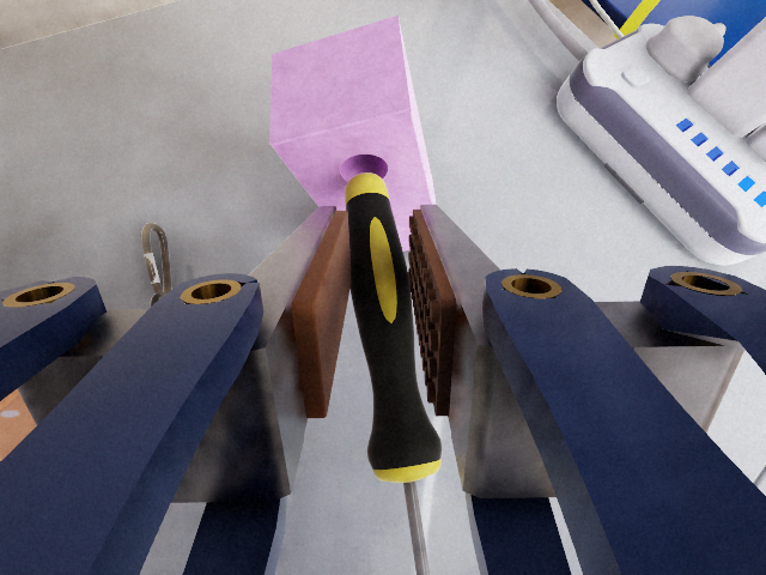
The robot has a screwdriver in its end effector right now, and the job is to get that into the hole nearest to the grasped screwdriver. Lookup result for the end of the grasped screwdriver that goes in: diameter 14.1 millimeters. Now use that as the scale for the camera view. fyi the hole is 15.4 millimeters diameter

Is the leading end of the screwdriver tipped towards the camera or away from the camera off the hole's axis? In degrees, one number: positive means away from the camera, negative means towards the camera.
1
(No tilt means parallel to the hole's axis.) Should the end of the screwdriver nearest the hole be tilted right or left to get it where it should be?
right
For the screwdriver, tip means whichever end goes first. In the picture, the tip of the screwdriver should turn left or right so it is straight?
right
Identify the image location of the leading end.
(364, 180)
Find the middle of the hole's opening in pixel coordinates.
(364, 170)
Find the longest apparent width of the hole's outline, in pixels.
48 px
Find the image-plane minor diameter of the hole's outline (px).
31 px
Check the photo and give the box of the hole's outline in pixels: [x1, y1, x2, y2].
[339, 154, 388, 185]
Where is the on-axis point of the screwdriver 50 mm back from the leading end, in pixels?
(387, 335)
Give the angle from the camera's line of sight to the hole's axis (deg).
53°
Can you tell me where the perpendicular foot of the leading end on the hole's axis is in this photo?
(364, 180)
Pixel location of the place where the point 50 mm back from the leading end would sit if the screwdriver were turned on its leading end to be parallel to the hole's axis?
(376, 337)
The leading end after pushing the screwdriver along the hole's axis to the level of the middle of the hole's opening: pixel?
(363, 170)
